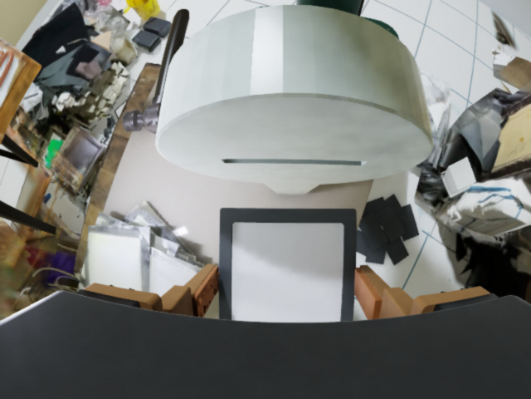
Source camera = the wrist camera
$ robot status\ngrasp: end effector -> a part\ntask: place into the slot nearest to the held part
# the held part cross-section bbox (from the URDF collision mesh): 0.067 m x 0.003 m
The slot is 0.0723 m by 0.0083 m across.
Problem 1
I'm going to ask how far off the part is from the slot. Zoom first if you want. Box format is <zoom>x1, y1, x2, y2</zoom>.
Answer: <zoom>190, 100, 440, 350</zoom>
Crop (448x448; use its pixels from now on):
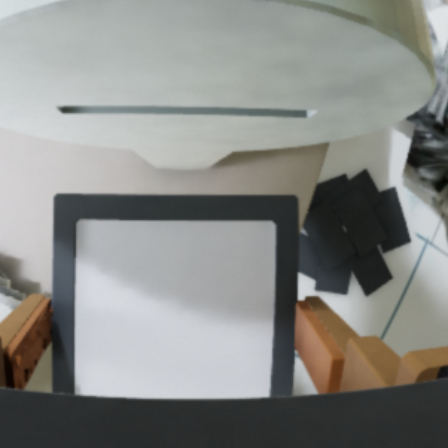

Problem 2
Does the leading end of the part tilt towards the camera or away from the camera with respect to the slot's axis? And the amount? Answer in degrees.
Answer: 0 degrees

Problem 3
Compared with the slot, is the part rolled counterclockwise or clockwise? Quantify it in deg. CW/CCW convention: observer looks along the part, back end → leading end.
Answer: 0 degrees

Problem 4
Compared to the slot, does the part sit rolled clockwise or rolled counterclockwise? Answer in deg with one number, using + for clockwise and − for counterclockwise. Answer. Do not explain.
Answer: 0

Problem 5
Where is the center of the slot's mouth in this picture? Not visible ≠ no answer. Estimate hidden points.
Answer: (186, 110)

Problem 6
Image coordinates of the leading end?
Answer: (176, 194)

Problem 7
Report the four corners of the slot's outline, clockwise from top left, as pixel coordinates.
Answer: (55, 106), (317, 110), (309, 118), (62, 113)

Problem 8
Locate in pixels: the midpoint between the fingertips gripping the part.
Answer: (174, 321)

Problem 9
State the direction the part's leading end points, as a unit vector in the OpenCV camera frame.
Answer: [0.02, -0.99, 0.12]

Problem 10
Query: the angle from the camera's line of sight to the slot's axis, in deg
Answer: 75

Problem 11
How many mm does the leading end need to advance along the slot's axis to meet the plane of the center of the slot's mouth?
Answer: 23.3 mm

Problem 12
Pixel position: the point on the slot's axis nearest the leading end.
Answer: (185, 194)

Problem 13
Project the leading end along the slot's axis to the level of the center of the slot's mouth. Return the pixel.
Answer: (177, 110)
